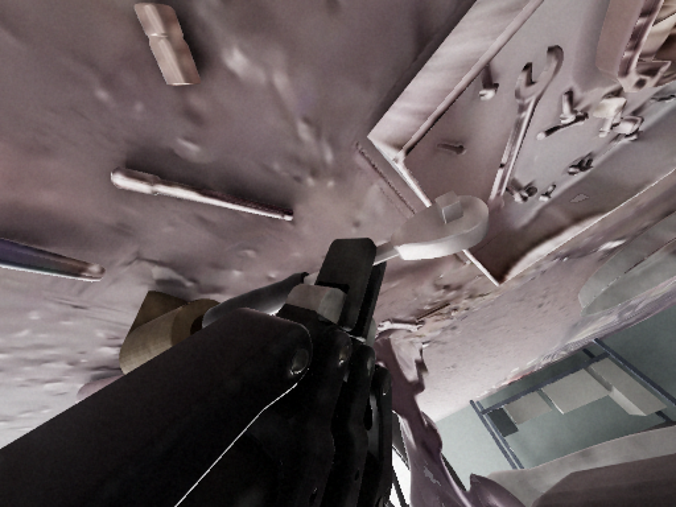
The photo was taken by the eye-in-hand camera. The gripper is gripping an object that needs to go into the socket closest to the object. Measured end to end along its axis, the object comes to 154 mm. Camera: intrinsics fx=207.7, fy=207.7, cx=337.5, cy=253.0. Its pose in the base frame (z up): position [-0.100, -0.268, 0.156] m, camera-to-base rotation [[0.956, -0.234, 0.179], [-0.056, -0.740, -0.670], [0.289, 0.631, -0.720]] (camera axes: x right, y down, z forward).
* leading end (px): [209, 324]
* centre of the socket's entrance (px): [207, 330]
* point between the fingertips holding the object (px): [360, 249]
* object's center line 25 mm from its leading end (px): [237, 312]
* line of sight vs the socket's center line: 35 degrees
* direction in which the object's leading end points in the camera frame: [-0.86, 0.38, 0.34]
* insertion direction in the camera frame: [-0.86, 0.38, 0.34]
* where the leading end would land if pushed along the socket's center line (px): [193, 330]
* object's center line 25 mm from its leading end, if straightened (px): [238, 312]
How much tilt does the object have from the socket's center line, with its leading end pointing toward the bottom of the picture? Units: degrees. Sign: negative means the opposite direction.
0
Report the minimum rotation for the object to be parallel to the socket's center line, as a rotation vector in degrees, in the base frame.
[0, 0, -1]
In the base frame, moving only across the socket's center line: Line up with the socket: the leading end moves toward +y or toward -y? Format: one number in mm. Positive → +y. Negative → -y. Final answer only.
-7.1
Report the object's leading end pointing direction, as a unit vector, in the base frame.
[-0.85, -0.46, -0.25]
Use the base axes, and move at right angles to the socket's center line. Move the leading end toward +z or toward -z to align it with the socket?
-z
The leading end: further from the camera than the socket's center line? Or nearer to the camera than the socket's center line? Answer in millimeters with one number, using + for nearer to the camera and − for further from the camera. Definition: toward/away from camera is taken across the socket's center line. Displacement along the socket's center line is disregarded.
+8.2
